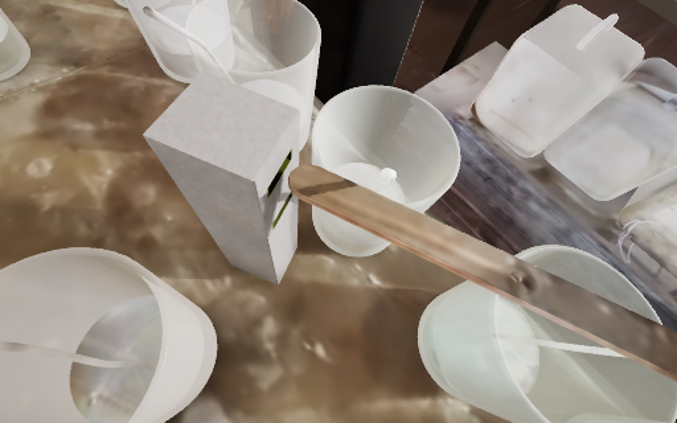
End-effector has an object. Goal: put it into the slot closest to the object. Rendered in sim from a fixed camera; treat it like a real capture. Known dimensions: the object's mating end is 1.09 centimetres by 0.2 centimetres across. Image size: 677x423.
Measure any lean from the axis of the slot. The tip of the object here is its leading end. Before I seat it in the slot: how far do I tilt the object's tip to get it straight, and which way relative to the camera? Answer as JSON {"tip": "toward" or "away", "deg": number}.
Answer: {"tip": "toward", "deg": 5}

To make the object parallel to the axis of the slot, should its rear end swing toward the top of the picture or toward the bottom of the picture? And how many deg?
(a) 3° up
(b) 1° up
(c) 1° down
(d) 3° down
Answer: a

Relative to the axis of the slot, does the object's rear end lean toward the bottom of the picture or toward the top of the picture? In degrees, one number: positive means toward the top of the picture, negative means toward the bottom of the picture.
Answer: -3

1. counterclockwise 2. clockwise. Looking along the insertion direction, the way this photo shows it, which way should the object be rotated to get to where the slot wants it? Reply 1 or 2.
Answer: 1

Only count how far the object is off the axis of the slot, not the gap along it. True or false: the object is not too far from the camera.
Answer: True

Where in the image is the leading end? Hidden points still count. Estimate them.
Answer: (291, 173)

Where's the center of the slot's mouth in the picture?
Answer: (280, 172)

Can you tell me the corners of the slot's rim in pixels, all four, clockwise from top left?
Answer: (291, 150), (291, 159), (269, 196), (267, 188)

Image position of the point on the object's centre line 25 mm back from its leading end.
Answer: (380, 215)

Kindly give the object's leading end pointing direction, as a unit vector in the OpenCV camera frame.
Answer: [-0.89, -0.43, 0.14]

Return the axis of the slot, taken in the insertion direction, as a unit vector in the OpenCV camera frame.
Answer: [-0.92, -0.38, 0.05]

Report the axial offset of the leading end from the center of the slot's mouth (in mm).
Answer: 3 mm

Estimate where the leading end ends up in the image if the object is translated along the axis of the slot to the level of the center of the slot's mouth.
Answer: (279, 168)

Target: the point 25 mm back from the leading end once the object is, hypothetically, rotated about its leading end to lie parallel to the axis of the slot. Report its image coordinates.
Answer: (382, 210)

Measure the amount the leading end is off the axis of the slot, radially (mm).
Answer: 3 mm
